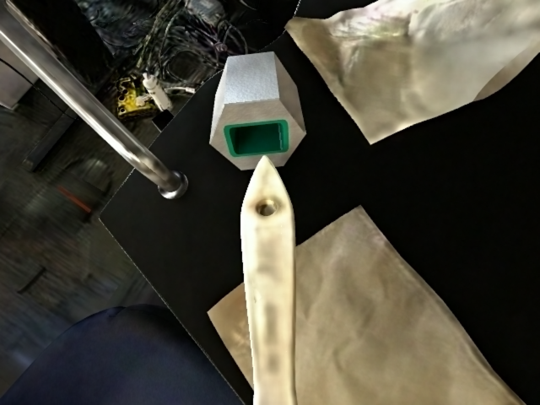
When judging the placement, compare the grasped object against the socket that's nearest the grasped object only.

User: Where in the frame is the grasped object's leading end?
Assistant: (265, 163)
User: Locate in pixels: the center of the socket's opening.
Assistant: (257, 139)
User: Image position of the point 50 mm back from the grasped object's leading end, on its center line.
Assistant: (270, 262)
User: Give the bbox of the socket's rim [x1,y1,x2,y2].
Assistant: [228, 122, 284, 154]
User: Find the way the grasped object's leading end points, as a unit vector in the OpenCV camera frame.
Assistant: [-0.05, -0.82, 0.57]
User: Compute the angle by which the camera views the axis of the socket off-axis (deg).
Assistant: 40.4°
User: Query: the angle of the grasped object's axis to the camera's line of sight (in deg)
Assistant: 46.6°
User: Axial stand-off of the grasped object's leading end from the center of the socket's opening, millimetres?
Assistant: 15 mm
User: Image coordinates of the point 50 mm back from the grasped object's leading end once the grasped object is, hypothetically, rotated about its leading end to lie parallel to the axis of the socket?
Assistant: (271, 261)
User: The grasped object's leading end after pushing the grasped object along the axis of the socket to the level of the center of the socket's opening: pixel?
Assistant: (264, 142)
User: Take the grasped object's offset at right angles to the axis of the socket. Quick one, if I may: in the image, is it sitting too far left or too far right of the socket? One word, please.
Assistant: right
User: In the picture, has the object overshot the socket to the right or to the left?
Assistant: It has overshot to the right.
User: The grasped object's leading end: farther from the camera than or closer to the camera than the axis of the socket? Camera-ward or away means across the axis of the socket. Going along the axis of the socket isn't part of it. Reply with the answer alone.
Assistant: Farther
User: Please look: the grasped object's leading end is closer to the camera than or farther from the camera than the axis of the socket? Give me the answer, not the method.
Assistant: Farther
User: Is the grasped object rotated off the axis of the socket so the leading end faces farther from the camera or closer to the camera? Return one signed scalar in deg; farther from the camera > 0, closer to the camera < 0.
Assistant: -1.2
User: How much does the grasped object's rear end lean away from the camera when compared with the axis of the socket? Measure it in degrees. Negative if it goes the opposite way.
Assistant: 1.2
